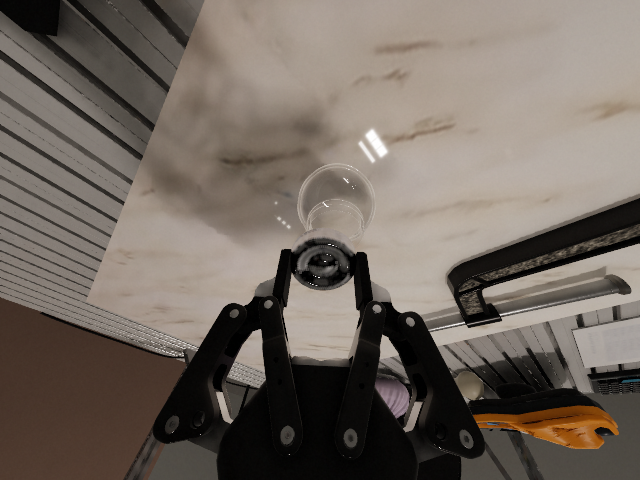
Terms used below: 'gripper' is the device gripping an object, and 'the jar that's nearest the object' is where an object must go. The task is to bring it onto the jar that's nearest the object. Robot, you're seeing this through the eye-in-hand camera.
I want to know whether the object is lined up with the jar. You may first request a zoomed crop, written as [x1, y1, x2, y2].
[270, 180, 390, 300]
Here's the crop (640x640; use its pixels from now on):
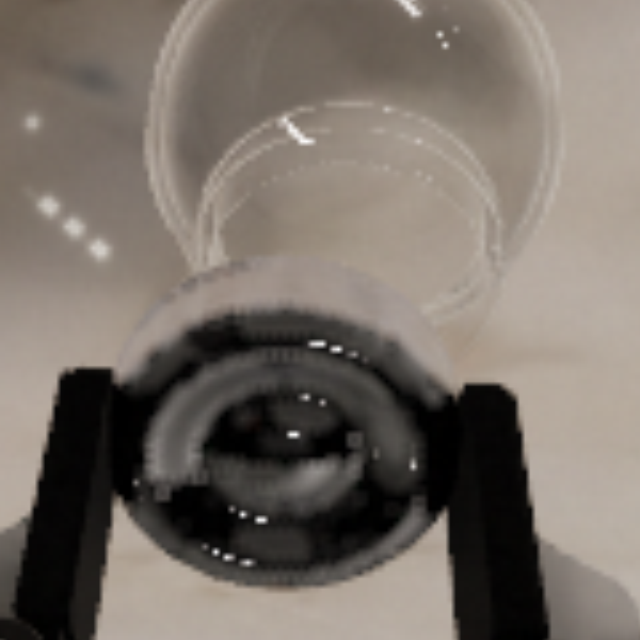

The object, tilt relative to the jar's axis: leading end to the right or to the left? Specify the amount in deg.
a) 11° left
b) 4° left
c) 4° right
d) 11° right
b

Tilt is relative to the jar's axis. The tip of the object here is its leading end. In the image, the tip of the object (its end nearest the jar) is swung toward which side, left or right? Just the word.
left

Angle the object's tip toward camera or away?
toward

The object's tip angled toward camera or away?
away

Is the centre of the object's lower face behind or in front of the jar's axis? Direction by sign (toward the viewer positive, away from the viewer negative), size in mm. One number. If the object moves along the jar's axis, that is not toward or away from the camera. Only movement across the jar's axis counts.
-15.2

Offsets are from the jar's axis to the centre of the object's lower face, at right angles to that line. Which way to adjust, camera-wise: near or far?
Near.

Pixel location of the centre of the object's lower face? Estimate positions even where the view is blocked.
[283, 406]

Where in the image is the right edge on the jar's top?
[504, 300]

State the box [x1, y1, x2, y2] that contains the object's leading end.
[112, 254, 456, 535]

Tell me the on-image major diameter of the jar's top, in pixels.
312

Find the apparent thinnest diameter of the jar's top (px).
248

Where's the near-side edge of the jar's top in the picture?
[359, 150]

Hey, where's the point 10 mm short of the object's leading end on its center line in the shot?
[283, 446]

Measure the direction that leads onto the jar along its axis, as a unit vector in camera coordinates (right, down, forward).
[0.08, -0.63, 0.78]

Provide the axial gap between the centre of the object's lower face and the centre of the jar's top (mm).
10.9

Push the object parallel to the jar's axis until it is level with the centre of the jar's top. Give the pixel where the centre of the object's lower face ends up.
[288, 360]
